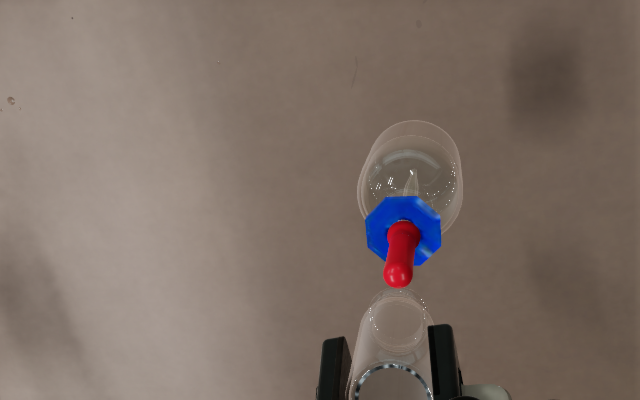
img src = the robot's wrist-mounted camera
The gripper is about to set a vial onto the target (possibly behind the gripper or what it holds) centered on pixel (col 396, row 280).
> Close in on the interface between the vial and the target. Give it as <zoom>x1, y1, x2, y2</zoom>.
<zoom>280, 230, 450, 400</zoom>
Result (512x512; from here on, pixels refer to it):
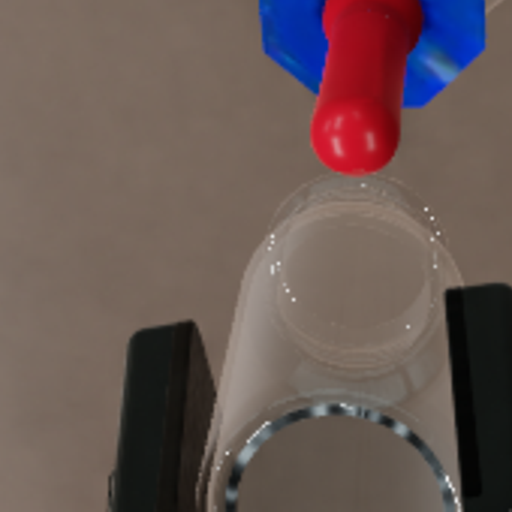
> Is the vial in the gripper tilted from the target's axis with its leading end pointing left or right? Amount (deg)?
left, 1°
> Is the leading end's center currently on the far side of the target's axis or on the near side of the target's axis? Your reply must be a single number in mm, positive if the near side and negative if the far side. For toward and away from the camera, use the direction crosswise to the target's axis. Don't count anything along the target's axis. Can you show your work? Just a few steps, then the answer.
Leading end at (356, 257), target at (352, 150)
Gap along the axis ≈ 30.0 mm
Pushed straight on, it lands at (372, 140)
Its miss has a component of 13.6 px to the near side
Scale that way ≈ 6.23 px/mm
Offset = 13.6 / 6.23 = 2.2 mm
Final answer: 2.2
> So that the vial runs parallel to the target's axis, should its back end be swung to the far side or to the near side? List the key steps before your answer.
If it were straight, the vial would be seen about 33° from end-on
It's seen about 20° from end-on
Its back end leans 33 - 20 = 13° to the near side, so its leading end points to the far side
Final answer: far side
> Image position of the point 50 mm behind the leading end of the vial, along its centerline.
(345, 421)
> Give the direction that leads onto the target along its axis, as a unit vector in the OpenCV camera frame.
[0.18, -0.39, 0.90]
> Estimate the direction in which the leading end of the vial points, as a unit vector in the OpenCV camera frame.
[0.13, -0.17, 0.98]
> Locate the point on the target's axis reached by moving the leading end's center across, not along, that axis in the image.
(333, 268)
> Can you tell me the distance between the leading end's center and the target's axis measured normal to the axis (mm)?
3.4 mm
